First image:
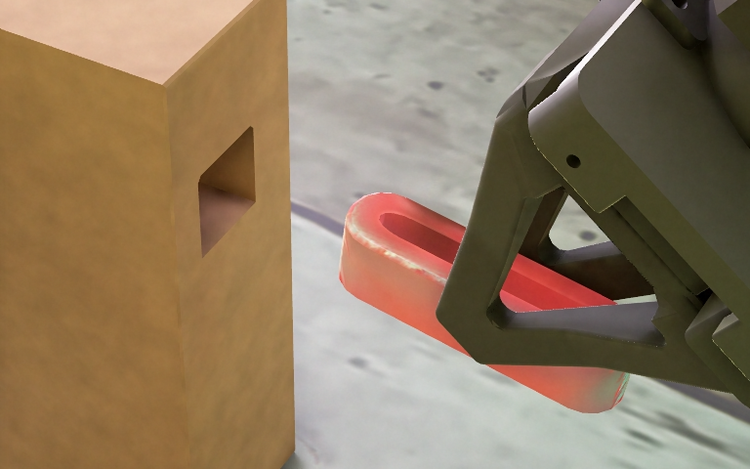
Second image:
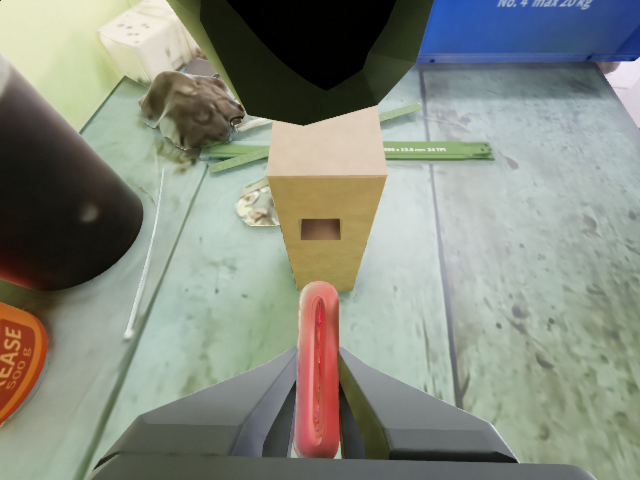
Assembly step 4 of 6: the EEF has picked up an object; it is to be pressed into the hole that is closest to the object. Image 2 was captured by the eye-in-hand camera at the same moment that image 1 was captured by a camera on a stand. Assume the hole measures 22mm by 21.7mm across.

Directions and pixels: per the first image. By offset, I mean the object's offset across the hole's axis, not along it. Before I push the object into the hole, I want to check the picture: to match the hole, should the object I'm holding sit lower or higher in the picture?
lower
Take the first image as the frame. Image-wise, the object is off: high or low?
High
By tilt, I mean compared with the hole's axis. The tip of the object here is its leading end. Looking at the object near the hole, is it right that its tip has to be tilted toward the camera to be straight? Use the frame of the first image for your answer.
No
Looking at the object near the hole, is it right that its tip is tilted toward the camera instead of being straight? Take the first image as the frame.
Yes
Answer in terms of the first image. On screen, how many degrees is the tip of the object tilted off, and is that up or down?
7°, up
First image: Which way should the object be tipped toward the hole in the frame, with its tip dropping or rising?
dropping
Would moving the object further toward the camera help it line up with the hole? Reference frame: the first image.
No
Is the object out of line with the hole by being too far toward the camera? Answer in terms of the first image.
Yes
